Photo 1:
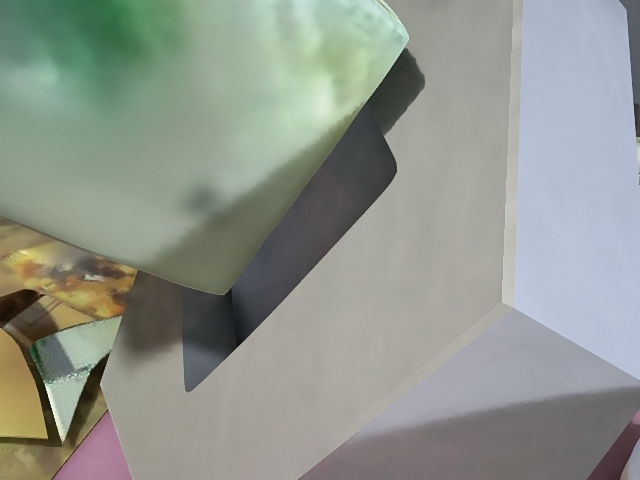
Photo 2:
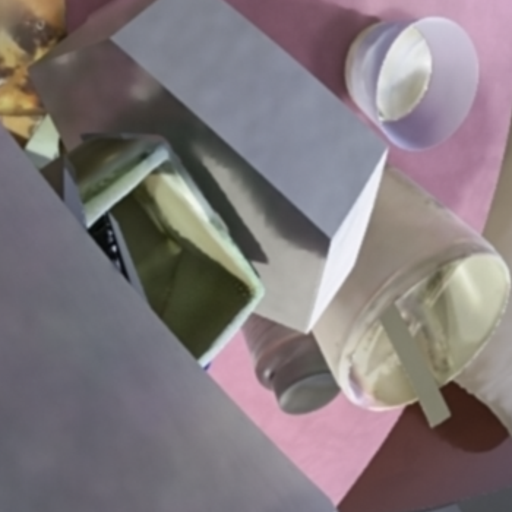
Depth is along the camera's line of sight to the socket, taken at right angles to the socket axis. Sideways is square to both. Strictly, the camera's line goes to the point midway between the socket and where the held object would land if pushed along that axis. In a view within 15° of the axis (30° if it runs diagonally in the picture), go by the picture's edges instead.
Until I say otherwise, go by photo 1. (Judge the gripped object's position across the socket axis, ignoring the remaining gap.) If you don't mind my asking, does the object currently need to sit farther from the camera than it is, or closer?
farther

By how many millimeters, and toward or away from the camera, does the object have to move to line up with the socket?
1.8 mm away from the camera.

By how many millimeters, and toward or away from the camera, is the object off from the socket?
1.8 mm toward the camera.

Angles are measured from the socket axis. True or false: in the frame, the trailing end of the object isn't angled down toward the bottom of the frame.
False

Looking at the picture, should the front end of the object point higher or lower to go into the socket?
lower

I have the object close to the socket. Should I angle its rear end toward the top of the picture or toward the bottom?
Top

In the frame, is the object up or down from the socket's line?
It's up from the line in the frame.

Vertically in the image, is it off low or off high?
High

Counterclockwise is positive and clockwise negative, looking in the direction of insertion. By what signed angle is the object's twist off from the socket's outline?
+3°

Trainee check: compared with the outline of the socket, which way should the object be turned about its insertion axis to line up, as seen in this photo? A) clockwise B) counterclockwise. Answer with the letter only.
A

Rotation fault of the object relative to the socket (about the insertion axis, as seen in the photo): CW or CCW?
CCW

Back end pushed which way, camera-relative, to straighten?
Toward the camera.

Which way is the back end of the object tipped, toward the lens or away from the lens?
Away from the lens

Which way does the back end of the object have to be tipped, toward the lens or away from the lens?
Toward the lens
